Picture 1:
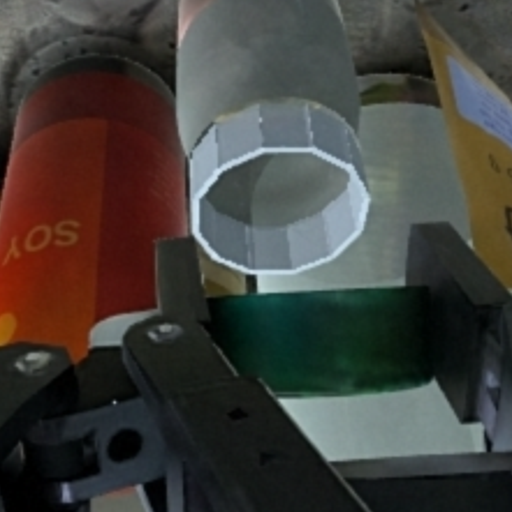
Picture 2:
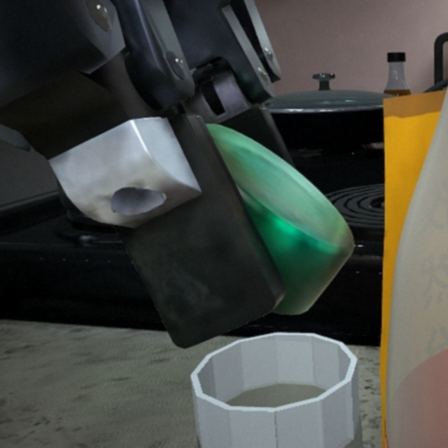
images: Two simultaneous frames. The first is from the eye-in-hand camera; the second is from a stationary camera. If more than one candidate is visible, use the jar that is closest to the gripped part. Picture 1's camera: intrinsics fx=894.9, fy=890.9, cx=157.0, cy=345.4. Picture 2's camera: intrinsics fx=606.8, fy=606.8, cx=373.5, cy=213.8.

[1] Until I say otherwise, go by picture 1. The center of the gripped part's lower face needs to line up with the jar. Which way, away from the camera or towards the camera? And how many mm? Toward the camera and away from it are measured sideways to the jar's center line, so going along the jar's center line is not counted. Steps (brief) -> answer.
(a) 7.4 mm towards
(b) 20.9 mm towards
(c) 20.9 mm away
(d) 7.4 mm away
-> Picture 1: leading end at [308, 288], jar at [279, 215]
Picture 2: leading end at [234, 247], jar at [275, 366]
Let g be the gap along the axis, d the offset away from picture 1's camera, and s the offset to the right in picture 1
s ≈ 3.8 mm
In picture 1 it looks 13.6 mm out along the axis: 0.7 g + 0.72 d - 0.01 s = 13.6
In picture 2 it looks -6.9 mm across the axis (right is positive): 0.99 d + 0.11 s = -6.9
Solving: g = 27.1 mm, d = -7.4 mm
Final answer: d
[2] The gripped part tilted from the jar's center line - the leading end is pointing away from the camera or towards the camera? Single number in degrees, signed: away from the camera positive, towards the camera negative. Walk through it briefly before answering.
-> If it were straight, the gripped part would be seen about 49° from end-on
It's seen about 89° from end-on
Its rear end leans 89 - 49 = 40° away from the camera, so its leading end points towards the camera
Final answer: -40
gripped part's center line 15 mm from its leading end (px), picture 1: [313, 370]
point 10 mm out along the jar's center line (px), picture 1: [283, 250]
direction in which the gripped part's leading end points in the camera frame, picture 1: [-0.07, -1.00, -0.03]
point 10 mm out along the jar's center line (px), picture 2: [272, 325]
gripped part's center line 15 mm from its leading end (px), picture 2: [274, 194]
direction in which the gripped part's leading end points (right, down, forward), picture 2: [-0.62, 0.76, 0.19]
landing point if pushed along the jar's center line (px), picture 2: [244, 361]
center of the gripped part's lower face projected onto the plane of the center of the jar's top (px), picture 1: [294, 186]
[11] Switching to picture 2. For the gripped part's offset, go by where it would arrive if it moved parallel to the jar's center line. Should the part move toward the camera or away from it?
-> toward
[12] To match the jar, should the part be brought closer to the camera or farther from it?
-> Closer
